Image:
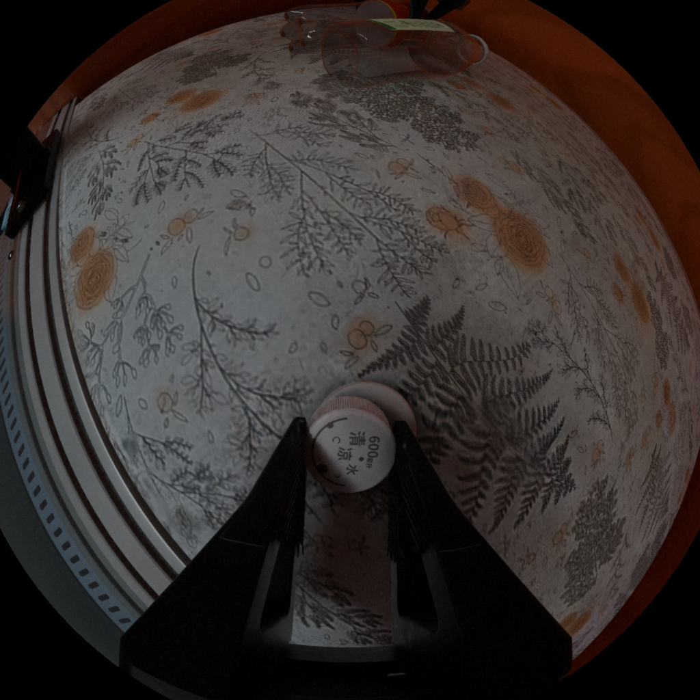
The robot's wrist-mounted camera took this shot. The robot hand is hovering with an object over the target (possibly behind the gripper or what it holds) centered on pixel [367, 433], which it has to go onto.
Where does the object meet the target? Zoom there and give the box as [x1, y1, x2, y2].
[180, 280, 450, 550]
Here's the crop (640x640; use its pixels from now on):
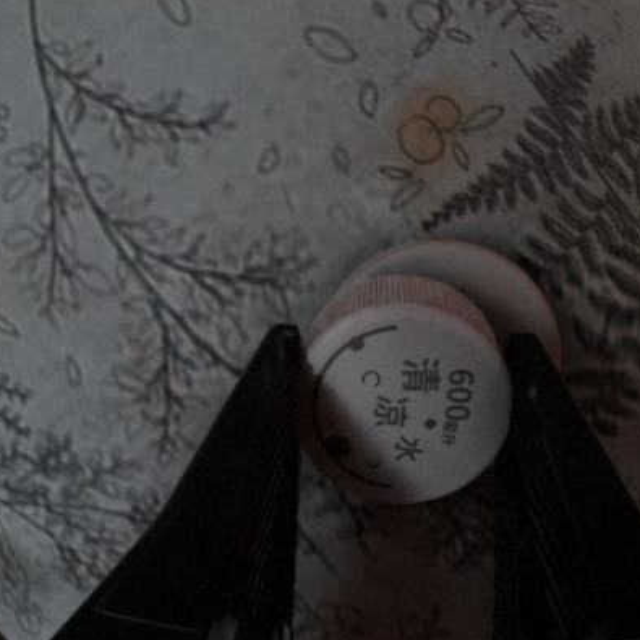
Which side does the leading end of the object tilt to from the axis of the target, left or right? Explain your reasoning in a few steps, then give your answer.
Leading end at [400, 371]
10 mm back along its center line: [401, 396]
If it were straight, that would be at [406, 382]
The difference has a component of 5.0 px left
At about 7.64 px/mm, that's 5.0 / 7.64 = 0.7 mm
Its rear end leans asin(0.7 / 10) = 4° that way, so its leading end points right
Answer: Right
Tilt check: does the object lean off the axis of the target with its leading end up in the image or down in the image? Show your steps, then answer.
Leading end at [400, 371]
10 mm back along its center line: [401, 396]
If it were straight, that would be at [406, 382]
The difference has a component of 13.5 px down in the image
At about 7.39 px/mm, that's 13.5 / 7.39 = 1.8 mm
Its rear end leans asin(1.8 / 10) = 10° that way, so its leading end points up in the image
Answer: Up
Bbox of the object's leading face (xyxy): [300, 274, 499, 458]
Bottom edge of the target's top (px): [444, 481]
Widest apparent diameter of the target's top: 246 px
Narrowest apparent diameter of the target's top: 237 px
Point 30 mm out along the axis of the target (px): [488, 402]
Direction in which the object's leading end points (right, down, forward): [-0.02, -0.02, 1.00]
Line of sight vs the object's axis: 20°
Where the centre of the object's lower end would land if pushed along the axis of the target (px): [398, 367]
